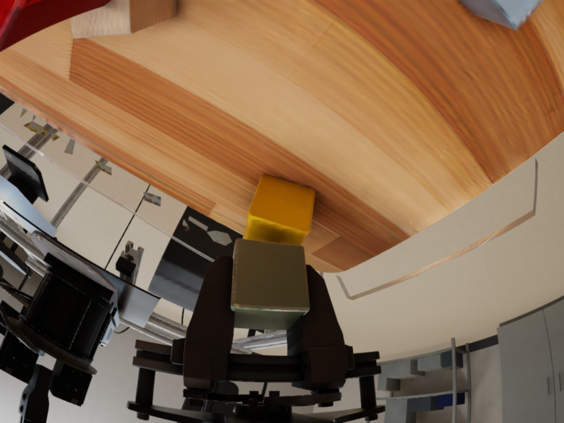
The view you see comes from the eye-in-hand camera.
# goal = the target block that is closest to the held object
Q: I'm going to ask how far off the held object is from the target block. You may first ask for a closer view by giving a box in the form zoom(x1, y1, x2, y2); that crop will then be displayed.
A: zoom(190, 170, 380, 360)
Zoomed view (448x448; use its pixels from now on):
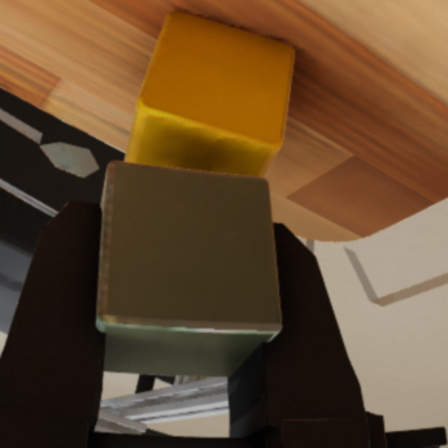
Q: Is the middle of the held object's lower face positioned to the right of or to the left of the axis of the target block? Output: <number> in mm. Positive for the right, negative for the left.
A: -1.6
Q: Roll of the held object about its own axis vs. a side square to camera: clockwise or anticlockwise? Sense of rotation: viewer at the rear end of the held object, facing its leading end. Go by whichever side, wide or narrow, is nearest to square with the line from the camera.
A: Clockwise
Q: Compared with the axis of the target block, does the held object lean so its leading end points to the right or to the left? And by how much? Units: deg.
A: Left, 12.4°
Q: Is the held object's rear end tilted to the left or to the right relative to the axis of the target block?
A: Right
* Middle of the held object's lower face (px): (175, 207)
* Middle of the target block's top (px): (193, 170)
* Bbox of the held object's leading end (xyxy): [95, 156, 270, 245]
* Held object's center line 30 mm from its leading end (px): (177, 354)
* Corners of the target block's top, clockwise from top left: (136, 107), (280, 149), (239, 220), (119, 186)
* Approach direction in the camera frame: [0.17, -0.74, 0.65]
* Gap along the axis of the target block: 9.7 mm
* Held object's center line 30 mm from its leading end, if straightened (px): (139, 350)
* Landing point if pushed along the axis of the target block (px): (185, 167)
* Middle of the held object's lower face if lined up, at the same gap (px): (183, 210)
